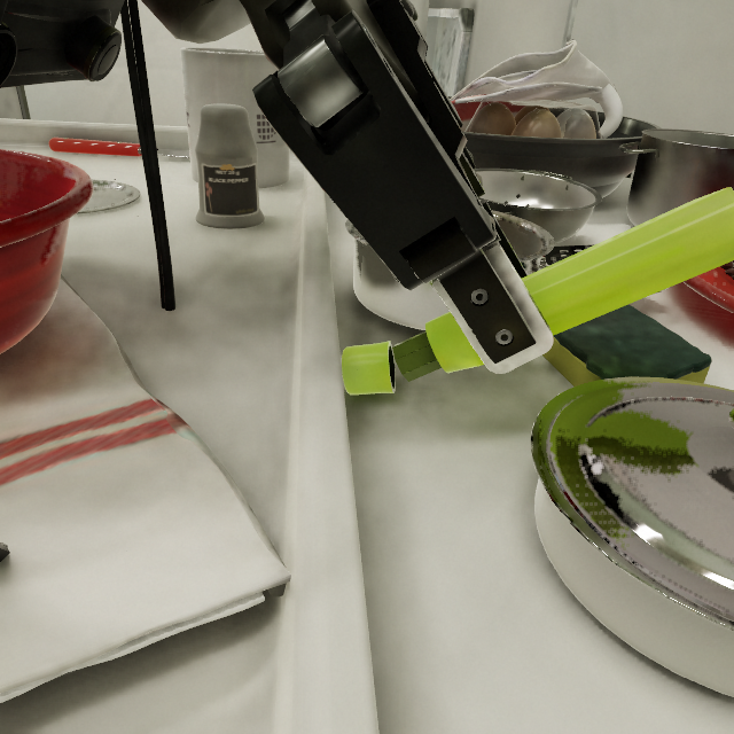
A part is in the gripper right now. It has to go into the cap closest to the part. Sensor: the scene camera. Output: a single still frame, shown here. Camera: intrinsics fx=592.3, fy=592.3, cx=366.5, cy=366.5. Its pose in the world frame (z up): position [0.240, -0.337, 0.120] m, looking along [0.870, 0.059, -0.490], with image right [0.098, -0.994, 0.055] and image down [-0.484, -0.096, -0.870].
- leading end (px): (401, 363)
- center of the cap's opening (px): (391, 367)
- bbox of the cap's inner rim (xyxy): [388, 345, 394, 388]
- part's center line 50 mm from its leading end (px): (534, 305)
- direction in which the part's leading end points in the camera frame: [-0.87, 0.39, 0.31]
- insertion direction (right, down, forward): [-0.98, 0.09, 0.16]
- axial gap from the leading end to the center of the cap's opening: 4.3 mm
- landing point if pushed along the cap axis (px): (390, 364)

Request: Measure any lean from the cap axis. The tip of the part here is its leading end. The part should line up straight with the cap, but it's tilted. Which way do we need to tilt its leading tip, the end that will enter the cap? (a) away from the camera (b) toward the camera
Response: b

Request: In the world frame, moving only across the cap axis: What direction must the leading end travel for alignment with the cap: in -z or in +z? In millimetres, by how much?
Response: -z, 3.1 mm

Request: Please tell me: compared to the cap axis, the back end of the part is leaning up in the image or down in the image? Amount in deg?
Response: up, 18 deg

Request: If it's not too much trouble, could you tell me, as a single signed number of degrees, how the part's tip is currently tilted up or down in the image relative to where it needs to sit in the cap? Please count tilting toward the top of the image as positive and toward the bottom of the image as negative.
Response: -18°

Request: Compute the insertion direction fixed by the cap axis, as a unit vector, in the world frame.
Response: [0.00, 0.98, -0.21]

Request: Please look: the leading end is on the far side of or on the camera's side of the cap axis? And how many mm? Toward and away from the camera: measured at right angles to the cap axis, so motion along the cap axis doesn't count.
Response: Can't tell exactly from this view: somewhere between 15.0 mm to the camera's side and 0.0 mm. A closer look or another angle would help.

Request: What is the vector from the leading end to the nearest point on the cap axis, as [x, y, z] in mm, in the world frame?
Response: [3.6, -0.7, -3.1]

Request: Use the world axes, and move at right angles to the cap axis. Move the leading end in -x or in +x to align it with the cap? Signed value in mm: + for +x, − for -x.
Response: 3.6
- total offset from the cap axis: 4.8 mm
